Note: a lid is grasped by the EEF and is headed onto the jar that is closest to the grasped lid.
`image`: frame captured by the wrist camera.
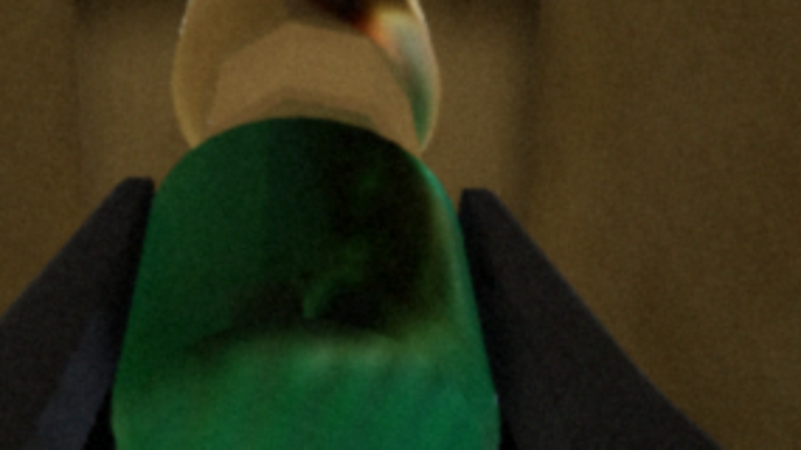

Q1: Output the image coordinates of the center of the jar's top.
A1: [307, 195]
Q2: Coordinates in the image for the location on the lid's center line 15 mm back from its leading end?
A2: [301, 369]
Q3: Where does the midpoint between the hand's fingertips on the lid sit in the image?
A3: [305, 228]
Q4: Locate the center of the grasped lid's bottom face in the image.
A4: [303, 247]
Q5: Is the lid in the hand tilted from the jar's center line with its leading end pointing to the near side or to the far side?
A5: near side
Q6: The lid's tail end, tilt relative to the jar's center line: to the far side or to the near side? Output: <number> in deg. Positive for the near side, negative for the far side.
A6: -8
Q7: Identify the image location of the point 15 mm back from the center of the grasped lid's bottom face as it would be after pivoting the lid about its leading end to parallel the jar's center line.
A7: [301, 350]
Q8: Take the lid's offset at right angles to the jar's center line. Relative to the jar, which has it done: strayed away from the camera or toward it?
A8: toward
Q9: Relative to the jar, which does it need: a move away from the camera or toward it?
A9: away
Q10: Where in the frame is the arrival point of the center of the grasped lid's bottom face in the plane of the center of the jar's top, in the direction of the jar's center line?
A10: [304, 181]
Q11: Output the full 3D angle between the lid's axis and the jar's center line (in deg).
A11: 8
